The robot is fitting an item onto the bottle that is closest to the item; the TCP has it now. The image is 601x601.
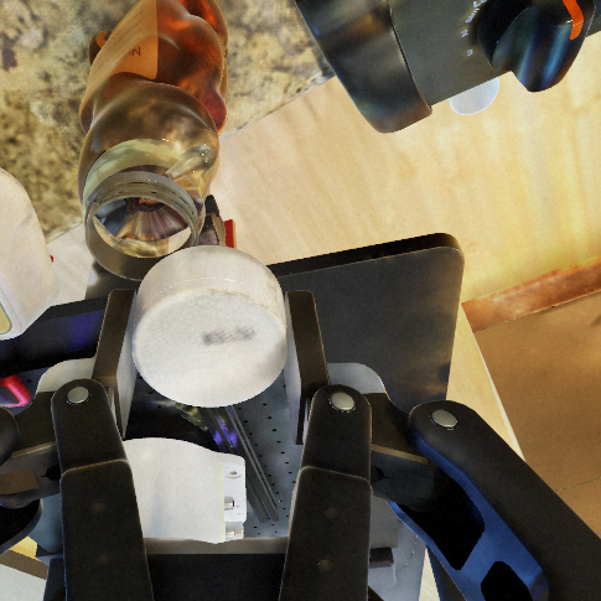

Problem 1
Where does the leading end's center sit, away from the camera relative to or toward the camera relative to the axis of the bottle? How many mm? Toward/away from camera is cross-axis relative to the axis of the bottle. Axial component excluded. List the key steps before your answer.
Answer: Leading end at (209, 309), bottle at (140, 241)
Gap along the axis ≈ 24.7 mm
Pushed straight on, it lands at (209, 251)
Its miss has a component of 5.2 px away from the camera
Scale that way ≈ 2.56 px/mm
Offset = 5.2 / 2.56 = 2.0 mm
Final answer: Away, 2.0 mm

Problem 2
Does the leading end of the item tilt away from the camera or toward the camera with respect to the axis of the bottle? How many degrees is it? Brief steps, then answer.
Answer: Leading end at (209, 309)
10 mm back along its center line: (210, 331)
If it were straight, that would be at (210, 336)
The difference has a component of 4.4 px toward the camera
At about 2.49 px/mm, that's 4.4 / 2.49 = 1.8 mm
Its tail end leans asin(1.8 / 10) = 10° that way, so its leading end points away from the camera
Final answer: Away, 10 degrees
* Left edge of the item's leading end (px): (135, 304)
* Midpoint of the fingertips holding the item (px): (210, 317)
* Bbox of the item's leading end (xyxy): [136, 244, 283, 364]
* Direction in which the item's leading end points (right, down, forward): [-0.01, -0.64, 0.77]
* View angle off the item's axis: 36 degrees
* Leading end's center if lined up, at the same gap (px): (134, 300)
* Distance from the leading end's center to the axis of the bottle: 21.0 mm
